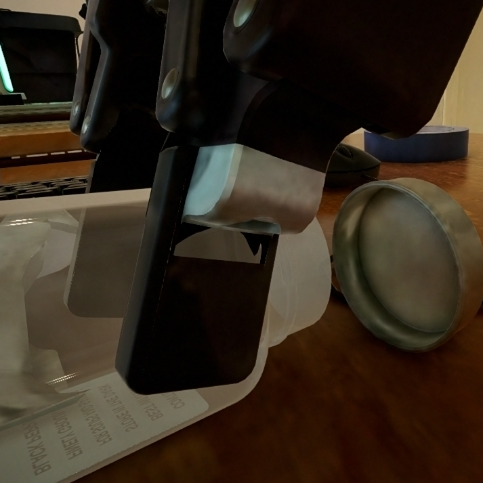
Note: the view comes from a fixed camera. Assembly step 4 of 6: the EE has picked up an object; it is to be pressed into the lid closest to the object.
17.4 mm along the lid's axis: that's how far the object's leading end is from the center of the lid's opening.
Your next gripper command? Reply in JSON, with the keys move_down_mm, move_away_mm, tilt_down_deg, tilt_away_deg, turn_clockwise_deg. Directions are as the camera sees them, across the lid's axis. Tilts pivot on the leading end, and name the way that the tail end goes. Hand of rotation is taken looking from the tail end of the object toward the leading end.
{"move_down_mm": 11.0, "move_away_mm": -15.8, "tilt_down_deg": 3, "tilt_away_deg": 2, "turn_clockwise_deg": 0}
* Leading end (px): x=288, y=259
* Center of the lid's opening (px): x=387, y=268
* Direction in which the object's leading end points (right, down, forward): [0.76, -0.16, 0.63]
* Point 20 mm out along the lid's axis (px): x=326, y=293
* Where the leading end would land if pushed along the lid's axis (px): x=338, y=242
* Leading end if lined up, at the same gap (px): x=335, y=289
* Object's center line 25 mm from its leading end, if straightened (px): x=196, y=289
